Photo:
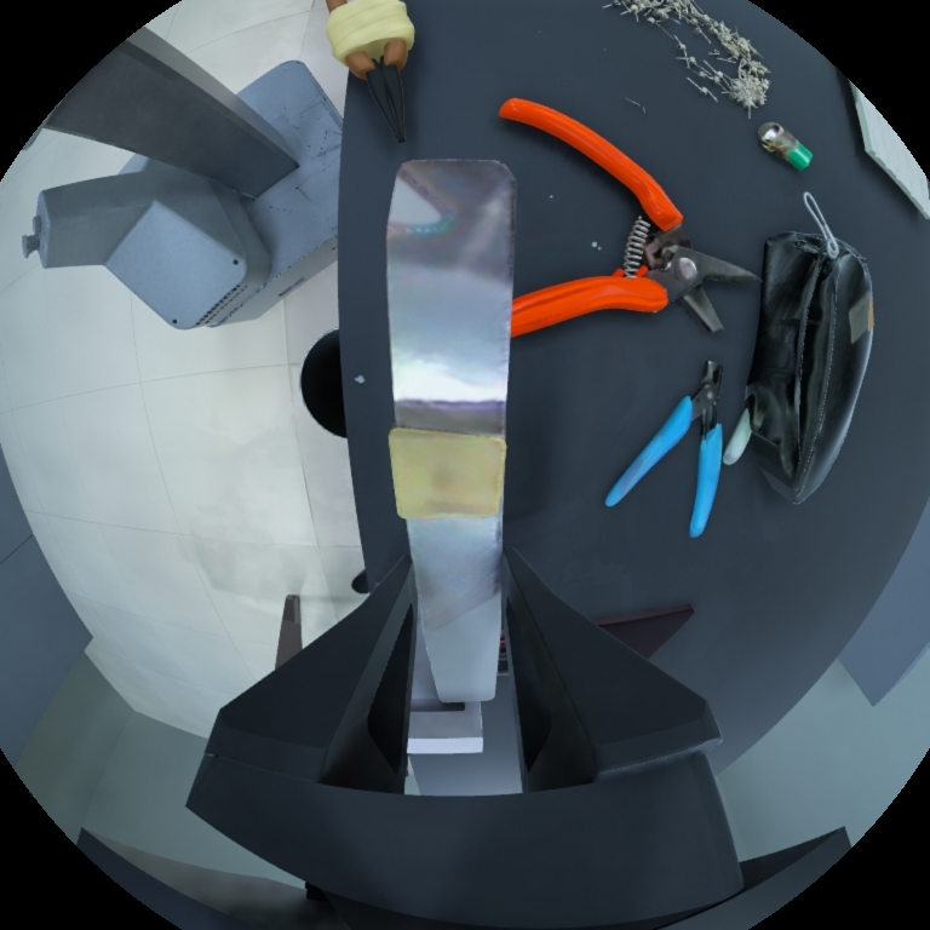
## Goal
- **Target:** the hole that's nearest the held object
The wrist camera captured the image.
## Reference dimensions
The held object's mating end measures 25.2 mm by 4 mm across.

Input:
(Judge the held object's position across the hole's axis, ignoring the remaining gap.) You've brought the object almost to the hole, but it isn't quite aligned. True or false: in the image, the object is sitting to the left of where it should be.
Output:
False
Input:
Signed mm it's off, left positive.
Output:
-15 mm
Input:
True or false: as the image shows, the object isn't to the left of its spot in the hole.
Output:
True
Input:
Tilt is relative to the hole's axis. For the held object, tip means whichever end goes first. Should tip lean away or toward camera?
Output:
toward
